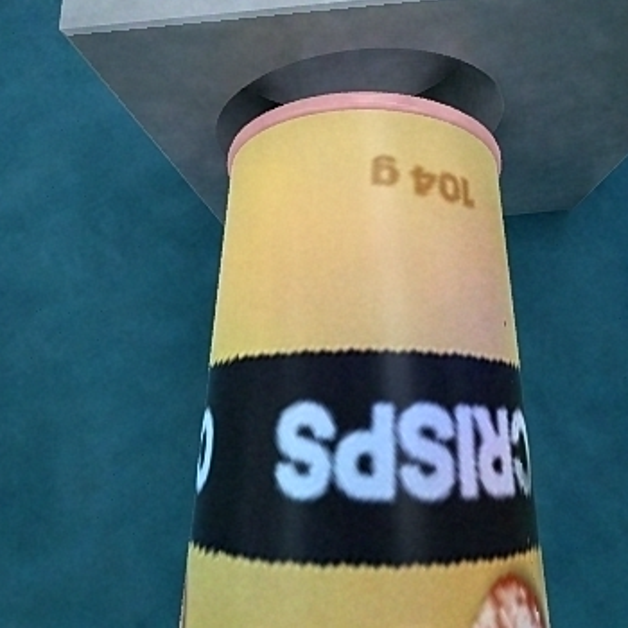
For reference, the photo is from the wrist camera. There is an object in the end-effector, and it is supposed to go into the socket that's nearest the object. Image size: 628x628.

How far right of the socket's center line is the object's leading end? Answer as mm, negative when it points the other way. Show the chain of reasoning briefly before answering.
Leading end at (363, 168), socket at (360, 134)
Gap along the axis ≈ 7.2 mm
Pushed straight in, it lands at (360, 140)
Its miss has a component of 0.6 px left
Scale that way ≈ 4.37 px/mm
Offset = 0.6 / 4.37 = 0.1 mm
=> -0.1
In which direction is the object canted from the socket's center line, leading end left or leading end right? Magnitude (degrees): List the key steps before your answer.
Leading end at (363, 168)
50 mm back along its center line: (363, 403)
If it were straight, that would be at (389, 403)
The difference has a component of 24.9 px left
At about 5.23 px/mm, that's 24.9 / 5.23 = 4.8 mm
Its back end leans asin(4.8 / 50) = 6° that way, so its leading end points right
=> Right, 6°
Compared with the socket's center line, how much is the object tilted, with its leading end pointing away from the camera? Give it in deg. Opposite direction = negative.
4
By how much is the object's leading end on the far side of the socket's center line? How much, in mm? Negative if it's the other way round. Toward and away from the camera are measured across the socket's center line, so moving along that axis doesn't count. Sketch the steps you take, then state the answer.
Leading end at (363, 168), socket at (360, 134)
Gap along the axis ≈ 7.2 mm
Pushed straight in, it lands at (360, 140)
Its miss has a component of 5.6 px away from the camera
Scale that way ≈ 1.99 px/mm
Offset = 5.6 / 1.99 = 2.8 mm
=> 2.8
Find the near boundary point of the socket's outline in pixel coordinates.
(351, 49)
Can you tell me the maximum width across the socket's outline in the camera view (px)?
290 px
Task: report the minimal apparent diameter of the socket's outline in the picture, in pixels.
137 px
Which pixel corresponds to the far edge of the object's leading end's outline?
(368, 219)
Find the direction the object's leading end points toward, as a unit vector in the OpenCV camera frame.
[0.01, -0.91, 0.42]
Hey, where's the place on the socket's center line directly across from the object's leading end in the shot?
(363, 163)
